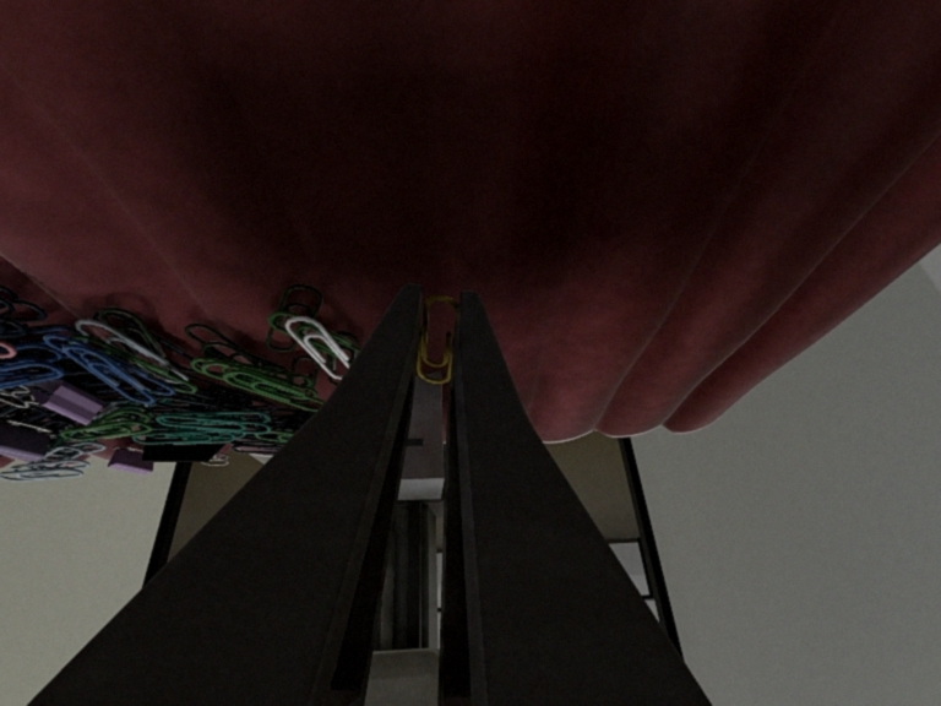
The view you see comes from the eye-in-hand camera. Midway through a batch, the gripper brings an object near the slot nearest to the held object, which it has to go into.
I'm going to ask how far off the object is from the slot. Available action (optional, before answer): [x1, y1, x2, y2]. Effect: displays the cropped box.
[340, 320, 520, 500]
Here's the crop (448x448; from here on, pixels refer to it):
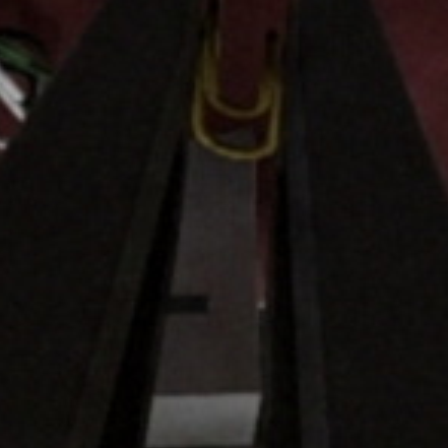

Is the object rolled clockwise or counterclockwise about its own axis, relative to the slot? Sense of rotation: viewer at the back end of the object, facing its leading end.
clockwise

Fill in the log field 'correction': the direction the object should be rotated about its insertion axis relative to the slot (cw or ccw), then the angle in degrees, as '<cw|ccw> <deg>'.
ccw 16

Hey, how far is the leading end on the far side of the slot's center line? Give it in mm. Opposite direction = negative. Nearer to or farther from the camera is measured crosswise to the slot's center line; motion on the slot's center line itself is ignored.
4

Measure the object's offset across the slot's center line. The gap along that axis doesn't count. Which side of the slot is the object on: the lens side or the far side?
the far side

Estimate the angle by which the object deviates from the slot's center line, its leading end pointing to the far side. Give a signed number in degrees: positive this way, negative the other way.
-4

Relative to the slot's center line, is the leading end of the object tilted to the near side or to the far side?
near side

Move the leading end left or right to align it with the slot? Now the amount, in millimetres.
left, 6 mm
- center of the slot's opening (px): (170, 304)
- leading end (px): (232, 154)
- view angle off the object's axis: 32°
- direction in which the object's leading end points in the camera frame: [-0.12, 0.57, 0.81]
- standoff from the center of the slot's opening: 29 mm
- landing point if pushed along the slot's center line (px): (224, 270)
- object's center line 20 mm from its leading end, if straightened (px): (240, 36)
